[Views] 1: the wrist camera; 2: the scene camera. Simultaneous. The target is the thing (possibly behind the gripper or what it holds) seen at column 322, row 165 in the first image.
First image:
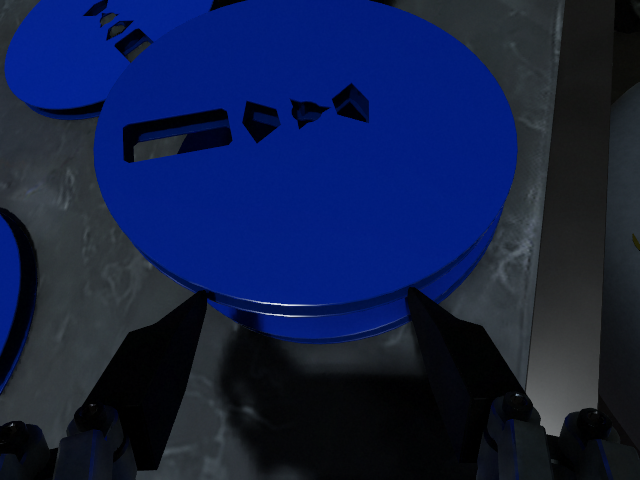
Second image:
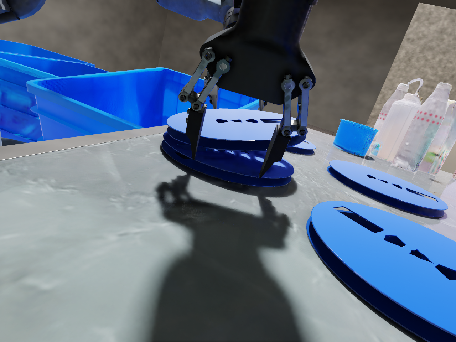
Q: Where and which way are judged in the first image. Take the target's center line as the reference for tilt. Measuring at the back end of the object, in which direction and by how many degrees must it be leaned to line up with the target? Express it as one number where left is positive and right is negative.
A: +14°

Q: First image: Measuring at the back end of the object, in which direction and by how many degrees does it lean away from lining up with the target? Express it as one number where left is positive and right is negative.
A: -14°

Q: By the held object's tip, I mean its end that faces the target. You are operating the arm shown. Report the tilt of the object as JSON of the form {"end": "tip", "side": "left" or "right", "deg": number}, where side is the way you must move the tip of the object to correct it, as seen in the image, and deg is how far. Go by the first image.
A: {"end": "tip", "side": "right", "deg": 14}

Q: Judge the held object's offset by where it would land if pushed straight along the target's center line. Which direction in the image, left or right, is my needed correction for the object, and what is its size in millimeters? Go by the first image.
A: Right, 0.9 mm

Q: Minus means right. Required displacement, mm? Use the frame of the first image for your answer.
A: -0.9 mm
